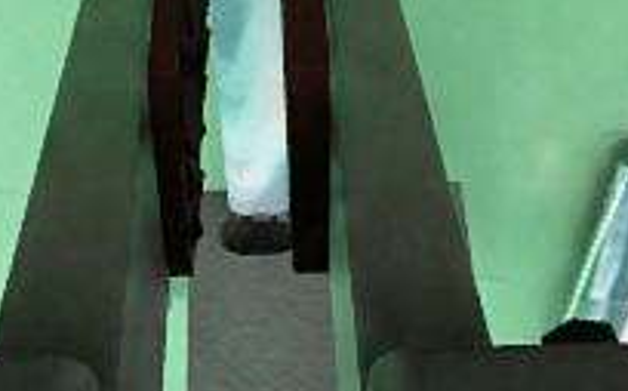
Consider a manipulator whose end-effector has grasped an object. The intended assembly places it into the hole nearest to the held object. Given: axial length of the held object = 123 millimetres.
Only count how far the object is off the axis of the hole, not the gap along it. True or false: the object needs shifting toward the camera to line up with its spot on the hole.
True

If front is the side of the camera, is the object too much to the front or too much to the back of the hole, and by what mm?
Too much to the back, 3 mm.

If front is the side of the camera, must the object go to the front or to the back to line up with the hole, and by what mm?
To the front, 3 mm.
